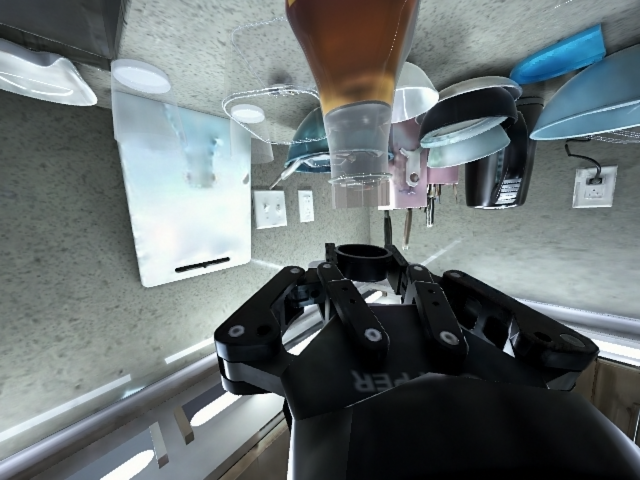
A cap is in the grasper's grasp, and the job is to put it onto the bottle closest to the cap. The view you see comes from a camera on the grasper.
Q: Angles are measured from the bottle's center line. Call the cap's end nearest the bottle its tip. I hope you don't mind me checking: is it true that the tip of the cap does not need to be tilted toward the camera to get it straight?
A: Yes
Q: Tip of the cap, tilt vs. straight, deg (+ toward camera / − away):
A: 2.4°
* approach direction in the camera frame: [-0.06, -0.99, -0.15]
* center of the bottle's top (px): (360, 207)
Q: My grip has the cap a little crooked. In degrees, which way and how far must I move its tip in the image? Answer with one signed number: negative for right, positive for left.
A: 5.3°
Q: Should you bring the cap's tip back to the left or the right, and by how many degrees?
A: The left, 5.3°
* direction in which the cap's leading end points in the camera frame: [0.02, -0.98, -0.21]
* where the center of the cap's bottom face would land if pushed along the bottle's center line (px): (361, 206)
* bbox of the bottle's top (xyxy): [332, 205, 389, 208]
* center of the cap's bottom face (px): (362, 249)
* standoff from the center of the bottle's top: 30.8 mm
